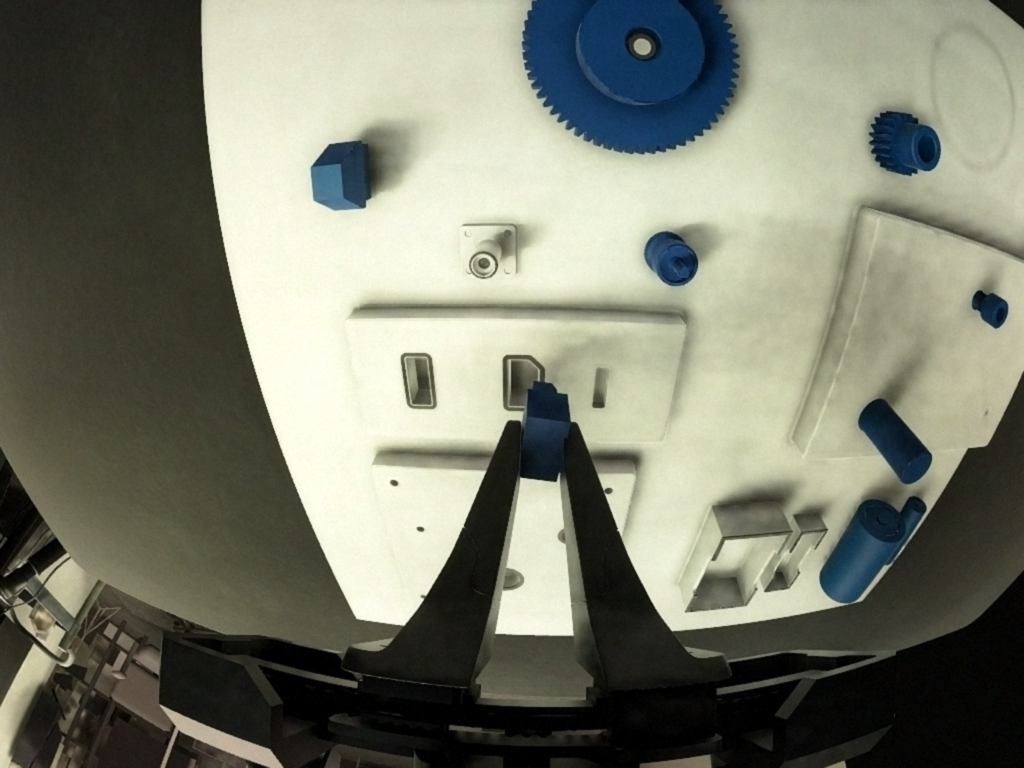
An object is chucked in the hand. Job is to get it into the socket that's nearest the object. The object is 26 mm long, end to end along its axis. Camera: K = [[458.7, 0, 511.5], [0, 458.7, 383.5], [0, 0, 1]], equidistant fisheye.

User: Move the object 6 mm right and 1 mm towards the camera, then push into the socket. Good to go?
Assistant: No. That move goes the wrong way. Tilt the object's rear end 4 deg away from the camera, pivoting on its leading end. Shift the object 6 mm left and 1 mm towards the camera. Then slide it straight in.
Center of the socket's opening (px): (523, 384)
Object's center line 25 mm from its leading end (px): (542, 448)
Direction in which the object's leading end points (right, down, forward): [0.05, -0.46, 0.89]
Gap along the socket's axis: 10 mm
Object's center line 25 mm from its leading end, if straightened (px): (541, 453)
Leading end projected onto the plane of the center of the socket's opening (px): (541, 388)
